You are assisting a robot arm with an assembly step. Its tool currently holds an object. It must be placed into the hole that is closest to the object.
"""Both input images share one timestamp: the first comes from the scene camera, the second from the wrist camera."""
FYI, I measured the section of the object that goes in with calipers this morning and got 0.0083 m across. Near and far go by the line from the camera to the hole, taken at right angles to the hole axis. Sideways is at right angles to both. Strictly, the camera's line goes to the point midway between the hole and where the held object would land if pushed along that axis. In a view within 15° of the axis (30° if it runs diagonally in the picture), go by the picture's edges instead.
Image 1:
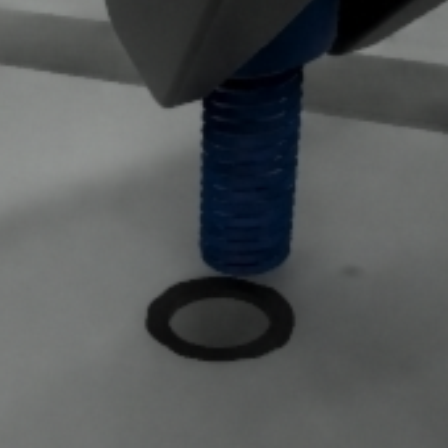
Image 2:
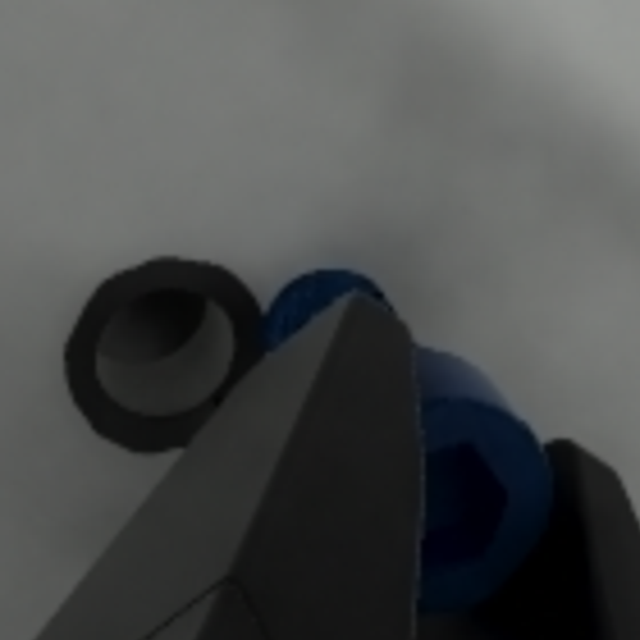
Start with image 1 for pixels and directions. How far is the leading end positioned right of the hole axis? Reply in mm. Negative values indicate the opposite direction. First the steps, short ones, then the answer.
Leading end at x=244, y=251, hole at x=219, y=317
Gap along the axis ≈ 0.5 mm
Pushed straight in, it lands at x=243, y=255
Its miss has a component of 22.5 px right
Scale that way ≈ 11.35 px/mm
Offset = 22.5 / 11.35 = 2.0 mm
So: 2.0
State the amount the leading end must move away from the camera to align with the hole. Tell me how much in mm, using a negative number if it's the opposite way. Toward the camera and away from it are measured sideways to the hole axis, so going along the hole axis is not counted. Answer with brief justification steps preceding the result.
Image 1: leading end at x=244, y=251, hole at x=219, y=317
Image 2: leading end at x=326, y=326, hole at x=166, y=355
Let g be the gap along the axis, d the offset away from image 1's camera, and s the offset to the right in image 1
s ≈ 2.0 mm
In image 1 it looks 6.1 mm out along the axis: 0.81 g + 0.58 d - 0.01 s = 6.1
In image 2 it looks 9.7 mm across the axis (right is positive): 1.0 d - 0.09 s = 9.7
Solving: g = 0.5 mm, d = 9.9 mm
So: -9.9
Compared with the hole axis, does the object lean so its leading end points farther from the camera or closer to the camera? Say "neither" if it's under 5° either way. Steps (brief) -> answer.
If it were straight, the object would be seen about 57° from end-on
It's seen about 58° from end-on
Its tail end leans 58 - 57 = 1° farther from the camera, so its leading end points closer to the camera
So: neither
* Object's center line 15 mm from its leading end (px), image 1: x=250, y=101
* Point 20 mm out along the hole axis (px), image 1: x=224, y=107
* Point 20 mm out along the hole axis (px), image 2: x=228, y=482
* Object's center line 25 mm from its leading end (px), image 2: x=429, y=483
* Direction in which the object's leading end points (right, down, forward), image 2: [-0.32, -0.26, 0.91]
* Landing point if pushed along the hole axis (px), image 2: x=324, y=323
